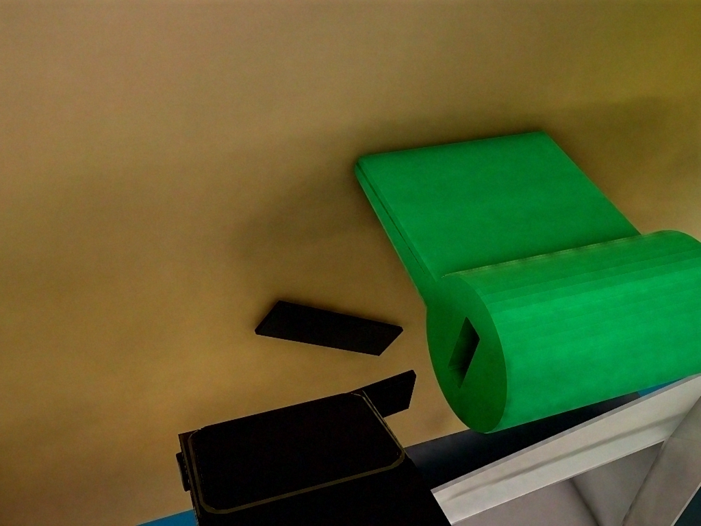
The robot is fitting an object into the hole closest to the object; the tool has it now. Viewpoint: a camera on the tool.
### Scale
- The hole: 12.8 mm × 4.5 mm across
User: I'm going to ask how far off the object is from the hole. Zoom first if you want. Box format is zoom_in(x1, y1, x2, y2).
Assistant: zoom_in(330, 270, 500, 440)
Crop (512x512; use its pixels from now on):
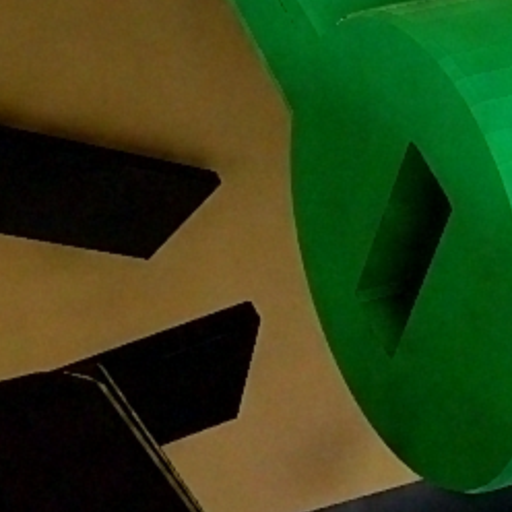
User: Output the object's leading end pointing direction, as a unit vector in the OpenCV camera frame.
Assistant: [0.91, -0.27, 0.31]
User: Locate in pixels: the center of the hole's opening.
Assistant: (401, 252)
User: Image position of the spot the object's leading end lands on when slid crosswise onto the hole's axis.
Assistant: (304, 276)
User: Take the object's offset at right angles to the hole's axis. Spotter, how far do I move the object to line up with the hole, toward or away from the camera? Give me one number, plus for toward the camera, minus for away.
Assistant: +10.3 mm
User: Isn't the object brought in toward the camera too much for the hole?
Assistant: No
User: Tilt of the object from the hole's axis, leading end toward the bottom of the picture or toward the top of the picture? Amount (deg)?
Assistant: 5° up
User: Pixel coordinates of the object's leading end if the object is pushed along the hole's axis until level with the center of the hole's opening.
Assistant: (335, 336)
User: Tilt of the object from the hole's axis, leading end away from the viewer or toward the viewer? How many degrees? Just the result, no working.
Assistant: 3° toward
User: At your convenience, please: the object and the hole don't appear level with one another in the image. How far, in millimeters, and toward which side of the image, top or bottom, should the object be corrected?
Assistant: Toward the top, 3.4 mm
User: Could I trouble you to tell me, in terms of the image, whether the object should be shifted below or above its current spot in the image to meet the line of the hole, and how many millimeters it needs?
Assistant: Above, 3.4 mm
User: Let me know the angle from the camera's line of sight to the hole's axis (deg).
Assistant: 64
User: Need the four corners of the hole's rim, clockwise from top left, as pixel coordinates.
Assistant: (411, 137), (453, 206), (391, 361), (353, 294)
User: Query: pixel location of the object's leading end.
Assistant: (244, 360)
